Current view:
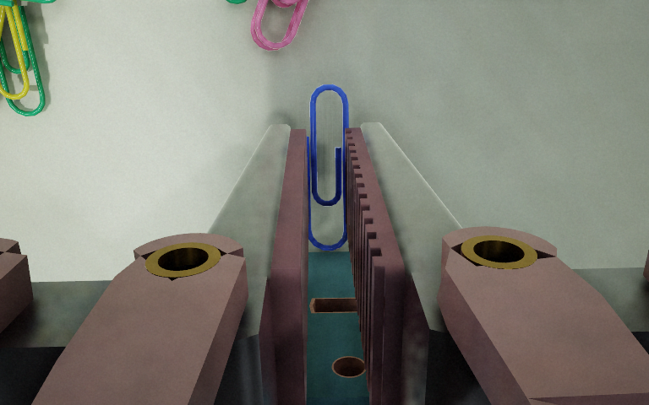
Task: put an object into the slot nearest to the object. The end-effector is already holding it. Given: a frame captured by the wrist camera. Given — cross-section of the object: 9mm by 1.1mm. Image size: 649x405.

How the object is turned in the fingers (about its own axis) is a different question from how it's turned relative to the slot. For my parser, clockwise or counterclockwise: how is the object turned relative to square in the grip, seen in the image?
clockwise
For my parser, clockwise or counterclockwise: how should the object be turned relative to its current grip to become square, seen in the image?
counterclockwise
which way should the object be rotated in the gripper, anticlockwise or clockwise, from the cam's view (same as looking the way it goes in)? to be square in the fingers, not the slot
anticlockwise
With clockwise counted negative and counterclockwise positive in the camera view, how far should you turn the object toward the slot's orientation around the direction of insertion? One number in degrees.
+9°
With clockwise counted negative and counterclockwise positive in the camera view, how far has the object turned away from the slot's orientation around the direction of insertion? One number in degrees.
-9°
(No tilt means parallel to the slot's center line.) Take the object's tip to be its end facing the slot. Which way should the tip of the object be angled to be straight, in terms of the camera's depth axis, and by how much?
Away from the camera, 3°
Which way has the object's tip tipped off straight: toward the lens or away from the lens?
Toward the lens, by 3°.
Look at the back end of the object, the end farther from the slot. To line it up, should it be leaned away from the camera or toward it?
Toward it
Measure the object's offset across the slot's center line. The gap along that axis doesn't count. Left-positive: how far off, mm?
3.4 mm
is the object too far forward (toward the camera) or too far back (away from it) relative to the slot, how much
too far back, 2.6 mm
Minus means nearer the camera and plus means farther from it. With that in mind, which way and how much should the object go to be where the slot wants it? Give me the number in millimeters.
-2.6 mm
